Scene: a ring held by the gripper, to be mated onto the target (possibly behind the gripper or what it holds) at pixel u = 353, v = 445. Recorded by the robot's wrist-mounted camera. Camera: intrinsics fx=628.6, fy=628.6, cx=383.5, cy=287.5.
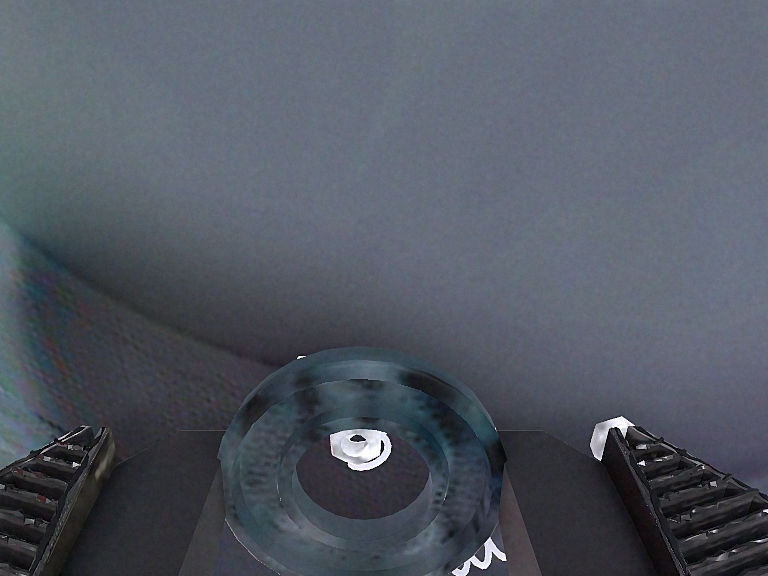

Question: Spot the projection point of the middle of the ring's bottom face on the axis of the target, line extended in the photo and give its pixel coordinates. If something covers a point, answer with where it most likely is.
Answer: [348, 475]
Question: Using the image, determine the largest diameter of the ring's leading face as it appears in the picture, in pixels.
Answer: 276 px
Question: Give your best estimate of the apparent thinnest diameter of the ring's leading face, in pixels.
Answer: 223 px
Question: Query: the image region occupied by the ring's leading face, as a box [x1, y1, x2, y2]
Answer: [224, 346, 500, 569]
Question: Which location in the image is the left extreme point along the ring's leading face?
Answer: [224, 451]
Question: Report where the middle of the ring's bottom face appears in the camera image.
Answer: [363, 467]
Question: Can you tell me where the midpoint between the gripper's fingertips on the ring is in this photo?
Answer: [363, 433]
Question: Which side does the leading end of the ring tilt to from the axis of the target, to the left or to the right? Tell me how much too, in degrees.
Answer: Left, 3.7 degrees
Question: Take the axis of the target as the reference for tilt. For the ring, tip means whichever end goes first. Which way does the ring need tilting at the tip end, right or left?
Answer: Right
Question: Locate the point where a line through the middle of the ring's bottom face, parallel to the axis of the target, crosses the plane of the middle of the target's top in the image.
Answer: [367, 438]
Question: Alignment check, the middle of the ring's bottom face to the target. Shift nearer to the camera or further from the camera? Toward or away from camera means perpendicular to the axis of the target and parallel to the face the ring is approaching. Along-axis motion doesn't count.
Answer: Further
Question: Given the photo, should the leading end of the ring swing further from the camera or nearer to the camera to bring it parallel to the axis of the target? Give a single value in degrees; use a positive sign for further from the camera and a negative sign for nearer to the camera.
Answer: -0.8
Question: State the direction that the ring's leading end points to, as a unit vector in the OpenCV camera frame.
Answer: [0.00, -0.39, 0.92]
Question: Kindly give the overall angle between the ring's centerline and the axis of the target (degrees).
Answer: 3.8 degrees
